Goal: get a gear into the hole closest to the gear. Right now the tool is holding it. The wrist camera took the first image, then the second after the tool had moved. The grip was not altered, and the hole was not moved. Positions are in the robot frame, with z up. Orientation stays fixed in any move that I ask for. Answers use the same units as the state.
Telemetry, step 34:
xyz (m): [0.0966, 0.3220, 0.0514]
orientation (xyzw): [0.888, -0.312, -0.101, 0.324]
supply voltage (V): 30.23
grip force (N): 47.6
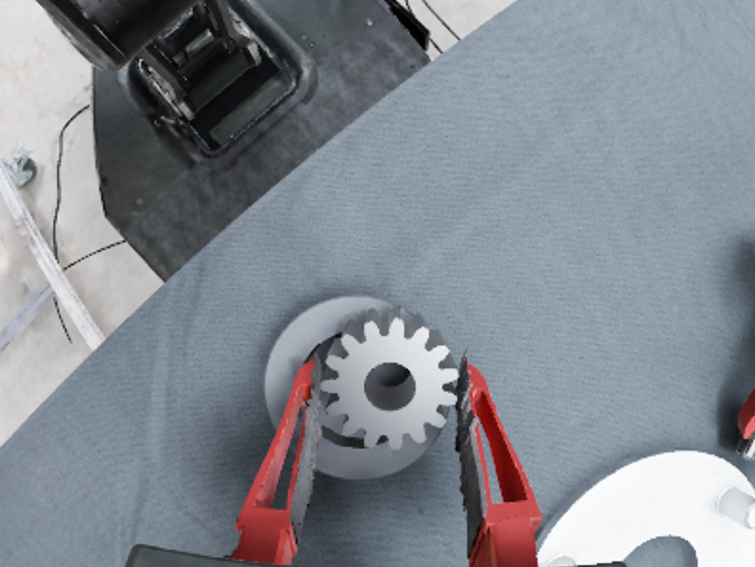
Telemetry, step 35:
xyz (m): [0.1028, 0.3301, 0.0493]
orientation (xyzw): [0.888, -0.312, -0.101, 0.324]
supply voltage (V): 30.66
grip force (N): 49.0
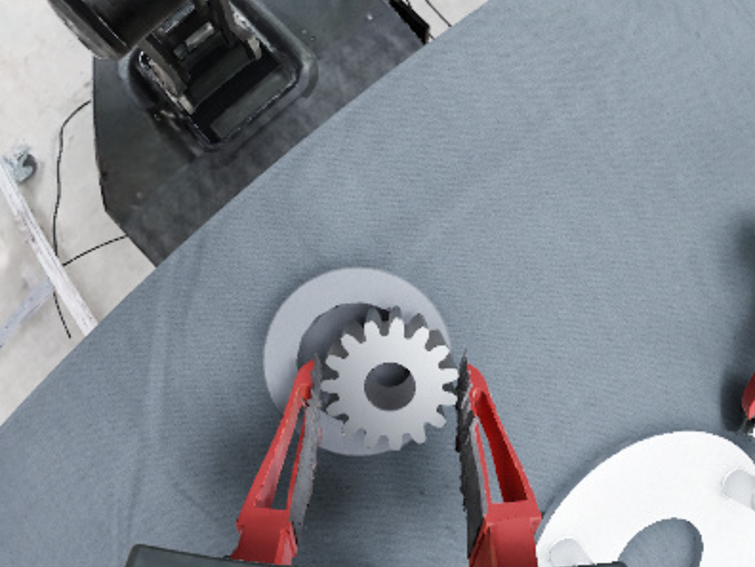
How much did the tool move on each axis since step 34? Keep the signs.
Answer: [0.0062, 0.0081, -0.0021]
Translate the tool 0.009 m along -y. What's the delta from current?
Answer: [0.0000, -0.0090, 0.0000]
